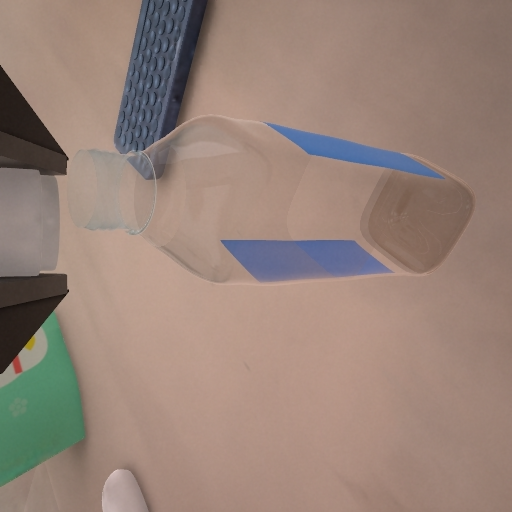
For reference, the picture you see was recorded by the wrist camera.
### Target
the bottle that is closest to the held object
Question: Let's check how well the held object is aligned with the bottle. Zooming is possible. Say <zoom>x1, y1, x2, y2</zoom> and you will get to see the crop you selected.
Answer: <zoom>0, 130, 230, 360</zoom>
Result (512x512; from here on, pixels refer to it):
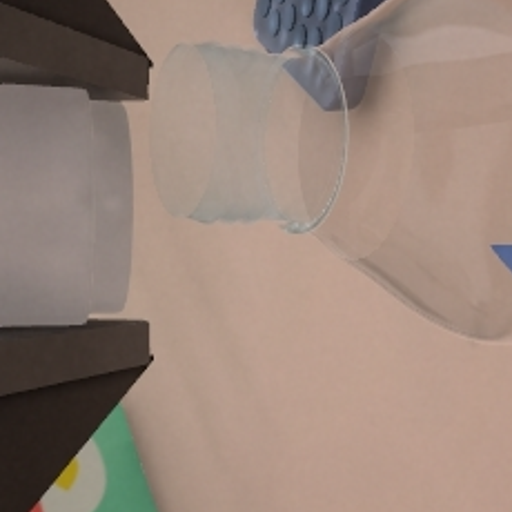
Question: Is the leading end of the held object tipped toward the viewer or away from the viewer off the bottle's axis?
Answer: Toward
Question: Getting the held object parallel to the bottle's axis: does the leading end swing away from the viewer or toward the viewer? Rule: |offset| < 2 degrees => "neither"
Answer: Away
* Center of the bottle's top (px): [195, 132]
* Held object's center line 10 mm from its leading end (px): [41, 206]
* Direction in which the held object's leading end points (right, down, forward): [0.88, 0.00, 0.47]
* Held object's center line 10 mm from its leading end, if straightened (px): [43, 206]
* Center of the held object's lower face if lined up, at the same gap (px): [120, 127]
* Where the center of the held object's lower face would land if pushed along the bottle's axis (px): [196, 209]
